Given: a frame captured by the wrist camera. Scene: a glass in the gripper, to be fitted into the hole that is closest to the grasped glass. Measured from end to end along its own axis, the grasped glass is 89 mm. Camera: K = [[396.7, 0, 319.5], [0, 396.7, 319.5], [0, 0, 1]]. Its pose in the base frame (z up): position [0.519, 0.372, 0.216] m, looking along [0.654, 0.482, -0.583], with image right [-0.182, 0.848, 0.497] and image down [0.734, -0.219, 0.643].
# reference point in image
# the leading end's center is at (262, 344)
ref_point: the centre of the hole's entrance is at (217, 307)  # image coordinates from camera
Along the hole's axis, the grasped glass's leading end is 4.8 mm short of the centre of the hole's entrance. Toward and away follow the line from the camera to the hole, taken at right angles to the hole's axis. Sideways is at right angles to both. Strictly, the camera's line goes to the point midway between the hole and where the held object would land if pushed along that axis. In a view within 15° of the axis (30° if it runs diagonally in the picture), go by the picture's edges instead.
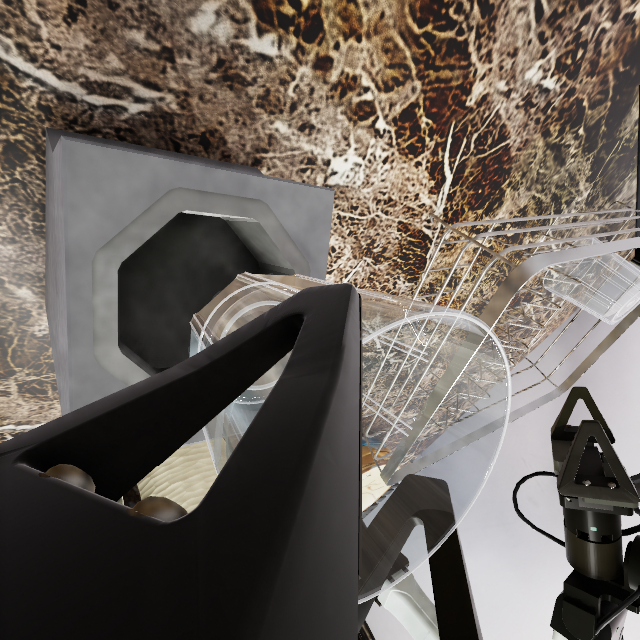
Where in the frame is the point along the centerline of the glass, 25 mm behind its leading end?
(288, 368)

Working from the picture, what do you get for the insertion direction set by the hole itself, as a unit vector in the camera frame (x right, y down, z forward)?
[-0.58, -0.22, 0.78]

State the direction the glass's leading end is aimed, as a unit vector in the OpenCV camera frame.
[-0.51, -0.30, 0.80]

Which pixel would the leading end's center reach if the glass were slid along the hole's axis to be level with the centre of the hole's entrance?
(257, 341)

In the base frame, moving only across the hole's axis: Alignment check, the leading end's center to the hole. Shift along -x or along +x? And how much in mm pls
-x, 17.9 mm

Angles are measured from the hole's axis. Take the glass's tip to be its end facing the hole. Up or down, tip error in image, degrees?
Up 6°

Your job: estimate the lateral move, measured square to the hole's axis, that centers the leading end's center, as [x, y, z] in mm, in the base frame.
[-17.9, -15.6, -8.0]

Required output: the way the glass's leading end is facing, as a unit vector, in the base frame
[0.40, 0.02, -0.92]

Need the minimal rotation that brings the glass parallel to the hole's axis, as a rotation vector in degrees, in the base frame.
[-4, -4, -2]

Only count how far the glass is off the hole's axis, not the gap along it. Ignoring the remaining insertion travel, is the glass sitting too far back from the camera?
Yes.

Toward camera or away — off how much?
24.6 mm away from the camera.

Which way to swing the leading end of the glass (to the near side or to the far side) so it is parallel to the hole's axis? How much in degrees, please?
Near side, 1°
